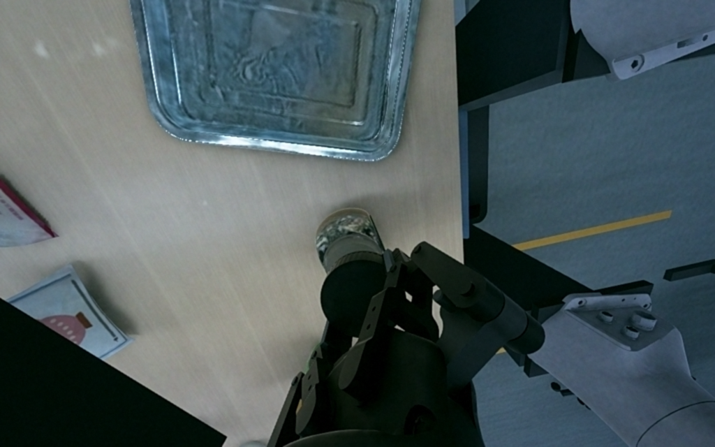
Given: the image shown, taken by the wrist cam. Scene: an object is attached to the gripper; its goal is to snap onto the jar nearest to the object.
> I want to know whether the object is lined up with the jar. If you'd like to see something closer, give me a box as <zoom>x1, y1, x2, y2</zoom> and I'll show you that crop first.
<zoom>290, 230, 450, 390</zoom>
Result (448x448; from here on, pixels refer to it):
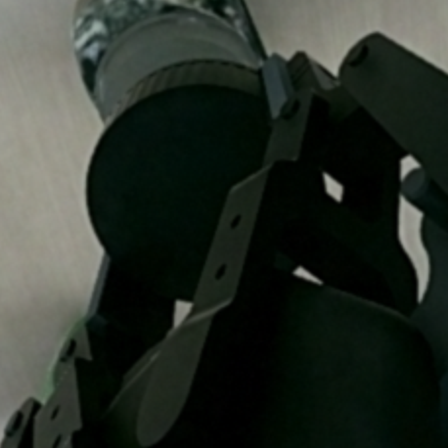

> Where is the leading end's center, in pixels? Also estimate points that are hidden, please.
(208, 161)

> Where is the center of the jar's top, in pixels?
(181, 110)

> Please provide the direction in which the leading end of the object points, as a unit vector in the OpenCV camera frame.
[0.07, -0.19, 0.98]

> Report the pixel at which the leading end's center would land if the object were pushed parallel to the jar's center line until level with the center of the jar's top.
(196, 99)

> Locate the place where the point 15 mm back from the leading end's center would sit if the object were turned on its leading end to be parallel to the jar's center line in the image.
(214, 196)

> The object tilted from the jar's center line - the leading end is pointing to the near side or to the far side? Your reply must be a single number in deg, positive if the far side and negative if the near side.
9

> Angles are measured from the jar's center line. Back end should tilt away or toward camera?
away

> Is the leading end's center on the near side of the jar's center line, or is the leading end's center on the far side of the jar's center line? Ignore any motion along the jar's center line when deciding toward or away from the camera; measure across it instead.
Near side

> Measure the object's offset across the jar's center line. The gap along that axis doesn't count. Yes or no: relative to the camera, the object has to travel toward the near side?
No

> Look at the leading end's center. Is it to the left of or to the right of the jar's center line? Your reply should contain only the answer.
Right

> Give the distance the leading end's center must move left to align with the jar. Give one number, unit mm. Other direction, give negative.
5.6

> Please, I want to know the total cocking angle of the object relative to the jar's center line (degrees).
12 degrees
